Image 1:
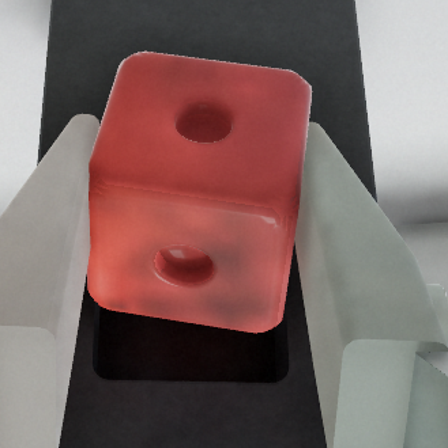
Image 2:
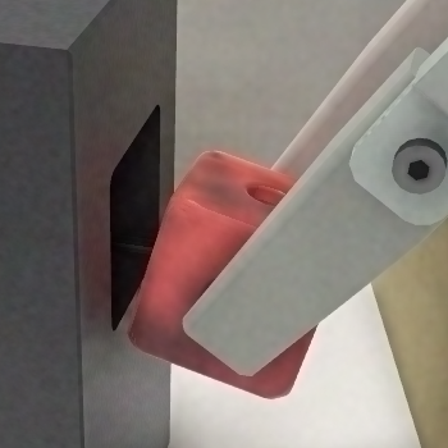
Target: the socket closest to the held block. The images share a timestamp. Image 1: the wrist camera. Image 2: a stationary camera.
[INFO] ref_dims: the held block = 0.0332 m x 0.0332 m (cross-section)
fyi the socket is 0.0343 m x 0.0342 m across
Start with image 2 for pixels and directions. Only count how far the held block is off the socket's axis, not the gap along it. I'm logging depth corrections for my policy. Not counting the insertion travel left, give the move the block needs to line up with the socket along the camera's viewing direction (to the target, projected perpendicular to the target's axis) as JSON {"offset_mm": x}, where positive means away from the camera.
{"offset_mm": -1.6}
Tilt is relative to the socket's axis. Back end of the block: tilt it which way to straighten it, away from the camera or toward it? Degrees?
Toward the camera, 7.4°
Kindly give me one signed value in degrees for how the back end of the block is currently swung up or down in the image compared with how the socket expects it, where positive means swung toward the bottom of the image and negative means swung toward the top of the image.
+12.2°
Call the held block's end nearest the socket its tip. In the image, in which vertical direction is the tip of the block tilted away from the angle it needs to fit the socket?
Up
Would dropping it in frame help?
No
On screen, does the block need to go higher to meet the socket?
Yes
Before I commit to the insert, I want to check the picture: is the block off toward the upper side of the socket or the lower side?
It's off toward the lower side in the picture.
